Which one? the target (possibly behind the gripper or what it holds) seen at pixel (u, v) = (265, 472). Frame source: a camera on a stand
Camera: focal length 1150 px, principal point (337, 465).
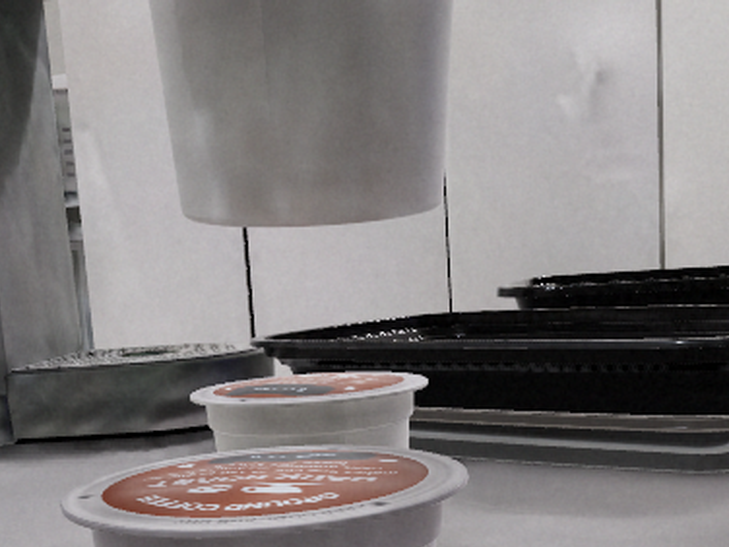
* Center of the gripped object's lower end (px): (313, 211)
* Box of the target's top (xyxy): [88, 442, 438, 513]
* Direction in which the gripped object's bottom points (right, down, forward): [0.05, 0.94, 0.33]
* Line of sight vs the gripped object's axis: 83 degrees
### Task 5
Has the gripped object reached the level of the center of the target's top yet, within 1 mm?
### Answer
No
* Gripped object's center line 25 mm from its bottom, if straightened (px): (300, 26)
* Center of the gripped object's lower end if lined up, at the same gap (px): (244, 207)
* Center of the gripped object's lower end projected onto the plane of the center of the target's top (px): (328, 436)
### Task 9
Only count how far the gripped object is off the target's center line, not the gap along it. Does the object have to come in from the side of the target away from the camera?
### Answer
Yes
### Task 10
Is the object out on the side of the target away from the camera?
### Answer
Yes
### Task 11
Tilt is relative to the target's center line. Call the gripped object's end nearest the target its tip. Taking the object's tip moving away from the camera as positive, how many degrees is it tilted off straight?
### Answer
9°
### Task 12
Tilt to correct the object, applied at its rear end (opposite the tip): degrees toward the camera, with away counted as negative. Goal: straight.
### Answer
-9°
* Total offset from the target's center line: 27 mm
